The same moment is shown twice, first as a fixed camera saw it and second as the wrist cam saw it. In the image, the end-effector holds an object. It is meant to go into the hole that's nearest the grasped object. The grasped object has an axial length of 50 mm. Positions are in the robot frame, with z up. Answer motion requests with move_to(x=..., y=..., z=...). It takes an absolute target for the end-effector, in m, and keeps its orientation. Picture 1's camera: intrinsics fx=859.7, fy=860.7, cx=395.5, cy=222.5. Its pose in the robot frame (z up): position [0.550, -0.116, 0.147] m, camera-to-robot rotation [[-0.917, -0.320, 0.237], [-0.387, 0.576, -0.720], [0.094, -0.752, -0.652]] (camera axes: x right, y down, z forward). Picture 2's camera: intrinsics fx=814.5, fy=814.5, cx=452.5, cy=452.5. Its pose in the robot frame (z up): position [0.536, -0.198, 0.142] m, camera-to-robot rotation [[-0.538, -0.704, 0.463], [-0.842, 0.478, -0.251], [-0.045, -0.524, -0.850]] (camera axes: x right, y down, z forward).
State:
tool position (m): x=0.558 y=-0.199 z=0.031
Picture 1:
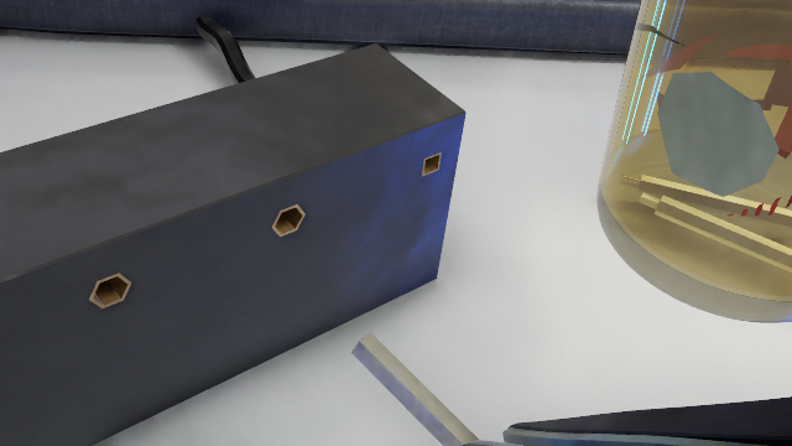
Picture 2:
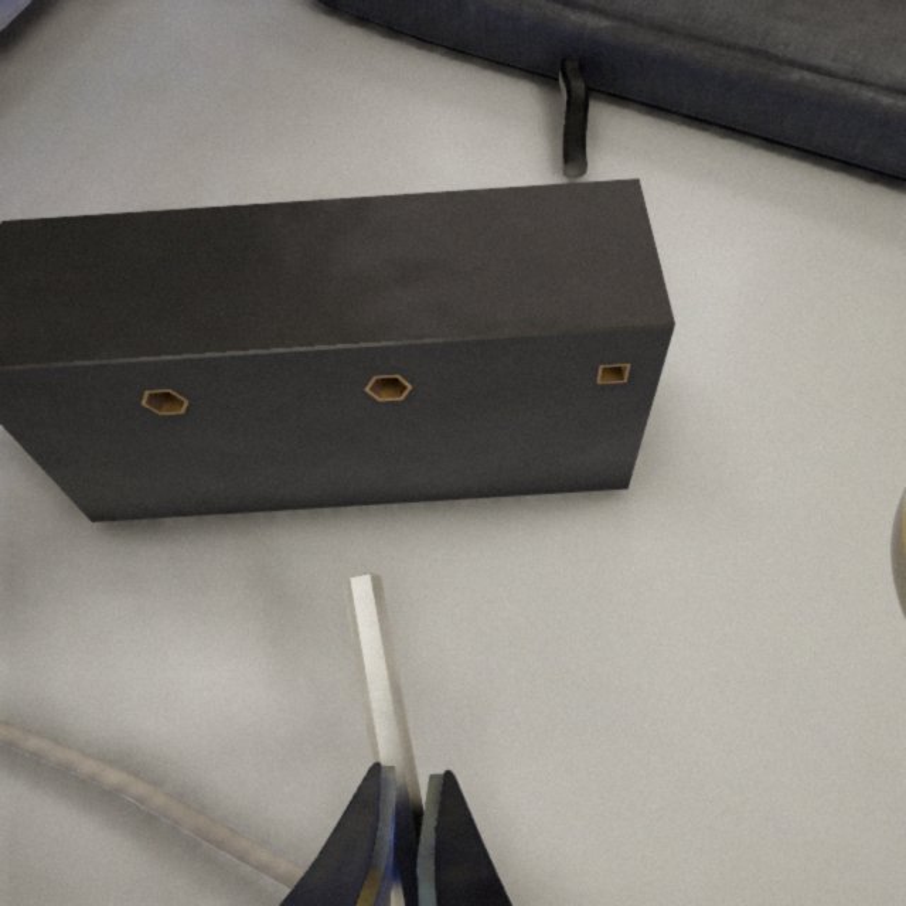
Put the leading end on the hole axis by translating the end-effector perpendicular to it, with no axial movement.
move_to(x=0.556, y=-0.203, z=0.034)
